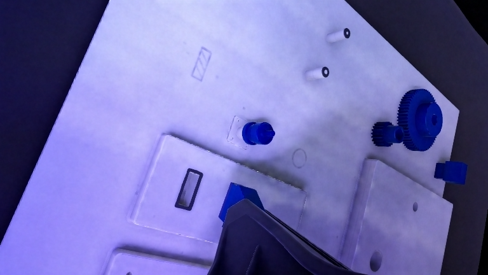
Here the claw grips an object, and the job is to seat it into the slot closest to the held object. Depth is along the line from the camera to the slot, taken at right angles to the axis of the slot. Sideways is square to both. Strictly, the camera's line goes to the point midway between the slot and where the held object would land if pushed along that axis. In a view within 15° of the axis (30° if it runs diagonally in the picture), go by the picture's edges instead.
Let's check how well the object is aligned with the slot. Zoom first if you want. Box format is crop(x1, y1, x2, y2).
crop(160, 140, 260, 240)
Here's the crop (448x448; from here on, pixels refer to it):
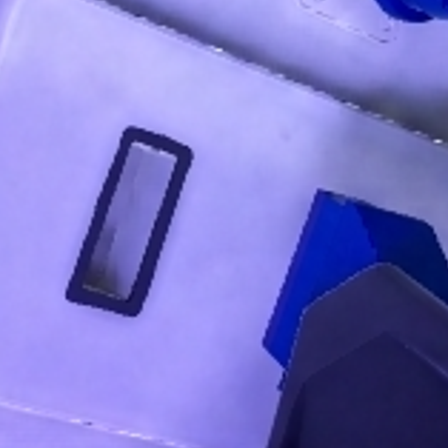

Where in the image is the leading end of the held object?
[315, 273]

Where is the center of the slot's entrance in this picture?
[131, 221]

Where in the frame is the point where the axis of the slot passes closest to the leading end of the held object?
[273, 266]

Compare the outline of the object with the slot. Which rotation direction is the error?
Counterclockwise

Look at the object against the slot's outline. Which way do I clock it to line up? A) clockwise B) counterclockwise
A

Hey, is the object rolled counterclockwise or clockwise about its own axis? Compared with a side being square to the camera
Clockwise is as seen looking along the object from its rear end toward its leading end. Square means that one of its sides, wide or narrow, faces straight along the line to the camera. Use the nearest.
Counterclockwise

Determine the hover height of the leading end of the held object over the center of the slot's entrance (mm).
35

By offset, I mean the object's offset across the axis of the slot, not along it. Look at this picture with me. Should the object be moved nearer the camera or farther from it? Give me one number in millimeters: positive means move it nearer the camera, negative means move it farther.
+5 mm

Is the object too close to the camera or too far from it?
Too far

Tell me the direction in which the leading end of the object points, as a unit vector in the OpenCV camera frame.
[-0.43, -0.17, 0.89]

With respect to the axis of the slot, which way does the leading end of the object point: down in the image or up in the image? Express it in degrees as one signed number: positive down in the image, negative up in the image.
-12

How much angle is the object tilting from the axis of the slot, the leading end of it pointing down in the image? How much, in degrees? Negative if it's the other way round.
-12

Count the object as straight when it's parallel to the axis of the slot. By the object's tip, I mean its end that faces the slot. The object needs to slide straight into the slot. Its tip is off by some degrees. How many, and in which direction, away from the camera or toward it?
5 degrees, away from the camera.

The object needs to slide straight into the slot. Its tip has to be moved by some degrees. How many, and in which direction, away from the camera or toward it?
5 degrees, toward the camera.

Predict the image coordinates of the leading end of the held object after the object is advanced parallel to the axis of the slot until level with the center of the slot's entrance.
[169, 227]
